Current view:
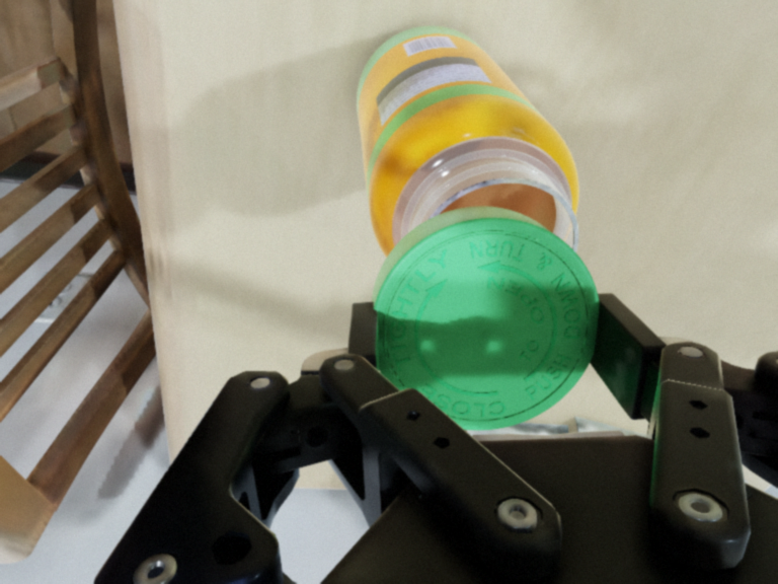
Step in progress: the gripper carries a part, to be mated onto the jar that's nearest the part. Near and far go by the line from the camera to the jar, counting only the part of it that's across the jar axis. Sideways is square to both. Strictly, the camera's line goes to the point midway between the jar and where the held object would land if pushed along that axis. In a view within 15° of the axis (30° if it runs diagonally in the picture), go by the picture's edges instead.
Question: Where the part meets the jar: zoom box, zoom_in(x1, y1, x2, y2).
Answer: zoom_in(280, 120, 670, 510)
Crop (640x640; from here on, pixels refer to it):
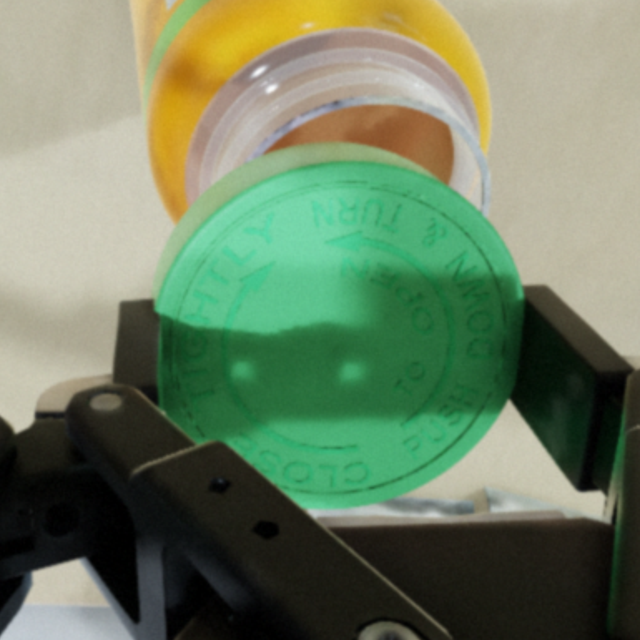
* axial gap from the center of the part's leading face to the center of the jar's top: 25.4 mm
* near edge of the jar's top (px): [316, 109]

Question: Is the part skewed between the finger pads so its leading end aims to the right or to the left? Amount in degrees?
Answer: left, 0.1°
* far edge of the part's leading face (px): [378, 450]
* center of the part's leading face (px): [321, 313]
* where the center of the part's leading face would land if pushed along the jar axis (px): [298, 240]

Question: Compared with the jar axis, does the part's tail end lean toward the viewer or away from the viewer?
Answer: toward

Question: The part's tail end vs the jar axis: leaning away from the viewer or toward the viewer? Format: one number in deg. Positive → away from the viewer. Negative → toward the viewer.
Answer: -19.4

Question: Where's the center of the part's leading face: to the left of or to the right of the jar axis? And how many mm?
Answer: left, 13.4 mm

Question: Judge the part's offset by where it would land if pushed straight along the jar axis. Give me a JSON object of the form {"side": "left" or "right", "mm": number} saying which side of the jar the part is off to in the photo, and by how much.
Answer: {"side": "left", "mm": 13.4}
